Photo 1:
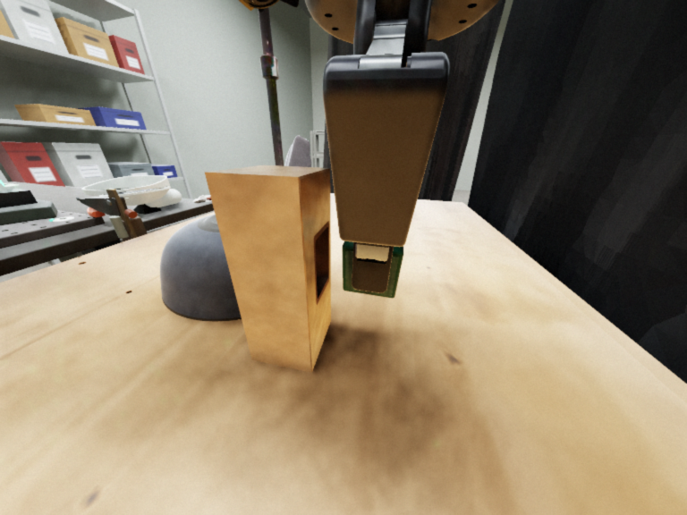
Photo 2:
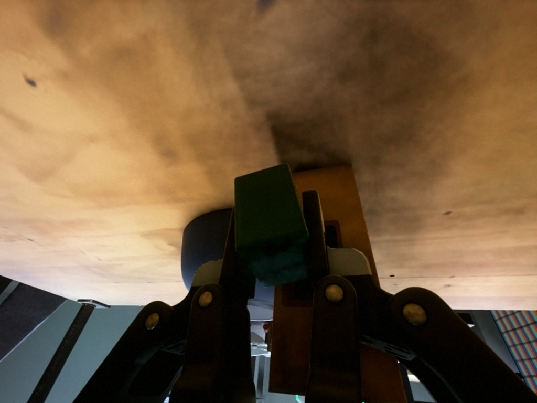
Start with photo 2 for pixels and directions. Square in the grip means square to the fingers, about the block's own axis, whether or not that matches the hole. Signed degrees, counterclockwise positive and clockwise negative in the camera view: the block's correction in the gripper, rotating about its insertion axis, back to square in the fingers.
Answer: -10°

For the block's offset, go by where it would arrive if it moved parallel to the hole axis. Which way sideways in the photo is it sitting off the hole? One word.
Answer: left

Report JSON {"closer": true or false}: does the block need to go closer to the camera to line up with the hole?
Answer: {"closer": true}

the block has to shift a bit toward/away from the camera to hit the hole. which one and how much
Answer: toward, 6.0 mm

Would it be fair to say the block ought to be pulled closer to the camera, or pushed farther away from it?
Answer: pulled

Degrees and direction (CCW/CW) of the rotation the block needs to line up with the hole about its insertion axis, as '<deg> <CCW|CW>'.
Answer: 12 CW

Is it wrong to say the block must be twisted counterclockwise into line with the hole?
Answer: Yes
